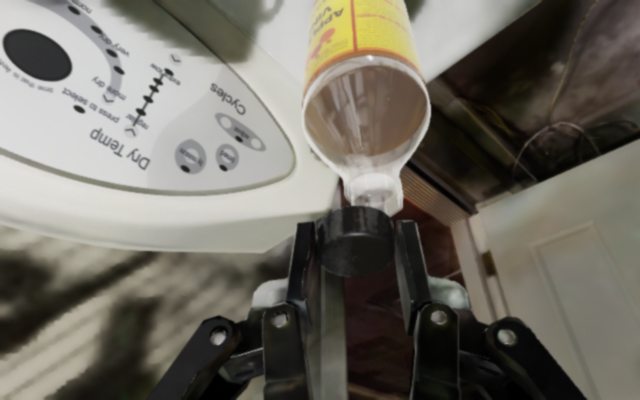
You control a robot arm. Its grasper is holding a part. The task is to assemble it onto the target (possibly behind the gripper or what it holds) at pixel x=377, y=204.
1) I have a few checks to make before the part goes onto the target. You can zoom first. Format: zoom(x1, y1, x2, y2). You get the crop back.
zoom(260, 110, 430, 280)
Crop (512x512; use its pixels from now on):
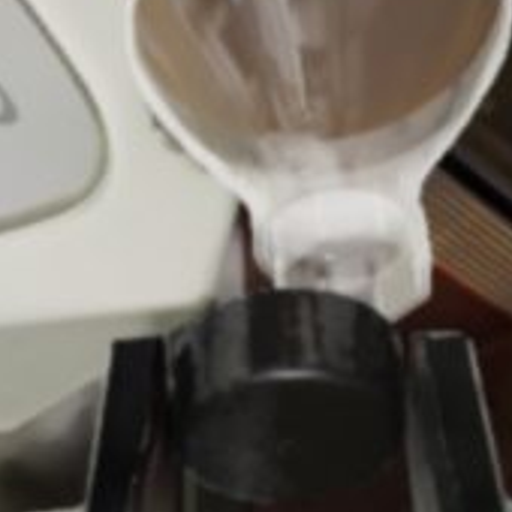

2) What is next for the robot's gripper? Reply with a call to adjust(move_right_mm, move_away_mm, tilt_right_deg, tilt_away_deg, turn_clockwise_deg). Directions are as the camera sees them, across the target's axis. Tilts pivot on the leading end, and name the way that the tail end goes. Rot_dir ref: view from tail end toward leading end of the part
adjust(10.1, 14.0, 1, 0, 0)
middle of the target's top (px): (352, 284)
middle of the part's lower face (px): (286, 360)
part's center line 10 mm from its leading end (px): (289, 424)
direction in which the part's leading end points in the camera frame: [0.01, -0.75, 0.66]
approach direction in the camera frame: [0.00, -0.76, 0.65]
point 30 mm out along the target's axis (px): (372, 454)
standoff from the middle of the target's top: 23.4 mm
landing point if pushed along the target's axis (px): (277, 228)
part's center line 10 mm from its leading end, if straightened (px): (290, 424)
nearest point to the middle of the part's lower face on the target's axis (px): (367, 414)
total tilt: 1°
